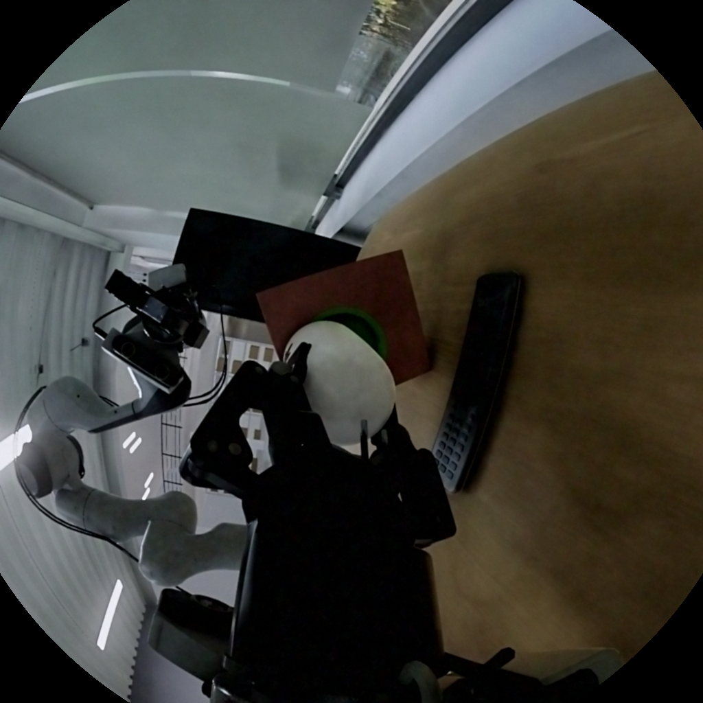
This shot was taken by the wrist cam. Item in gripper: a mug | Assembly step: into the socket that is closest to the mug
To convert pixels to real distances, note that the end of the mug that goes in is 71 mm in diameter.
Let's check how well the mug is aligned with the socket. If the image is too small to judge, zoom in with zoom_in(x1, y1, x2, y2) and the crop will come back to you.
zoom_in(230, 270, 450, 490)
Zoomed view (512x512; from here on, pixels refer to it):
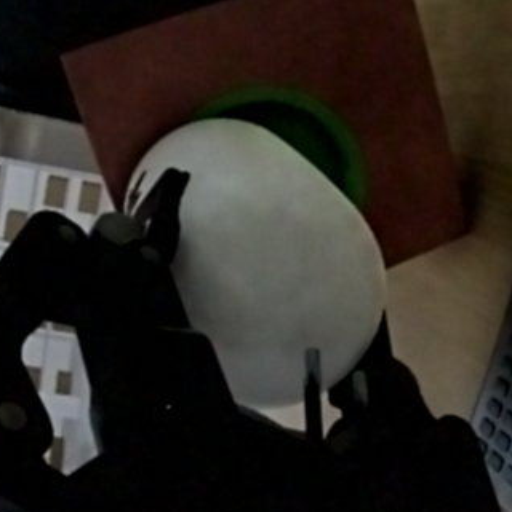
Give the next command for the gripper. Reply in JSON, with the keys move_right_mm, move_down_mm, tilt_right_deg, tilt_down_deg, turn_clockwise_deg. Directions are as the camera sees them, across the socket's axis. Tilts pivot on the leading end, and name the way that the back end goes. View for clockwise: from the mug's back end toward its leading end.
{"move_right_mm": 18.7, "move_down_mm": -4.1, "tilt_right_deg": 2, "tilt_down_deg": -2, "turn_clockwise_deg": 0}
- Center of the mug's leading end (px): [219, 210]
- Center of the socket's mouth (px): [264, 194]
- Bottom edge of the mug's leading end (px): [221, 296]
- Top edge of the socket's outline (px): [264, 100]
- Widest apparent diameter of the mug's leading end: 186 px
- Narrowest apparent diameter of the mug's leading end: 175 px
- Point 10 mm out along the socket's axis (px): [271, 200]
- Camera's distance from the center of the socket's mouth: 25.9 cm
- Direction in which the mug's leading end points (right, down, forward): [-0.23, -0.25, 0.94]
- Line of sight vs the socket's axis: 18.9°
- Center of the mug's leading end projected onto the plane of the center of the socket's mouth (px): [217, 208]
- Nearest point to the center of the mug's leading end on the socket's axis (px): [267, 197]
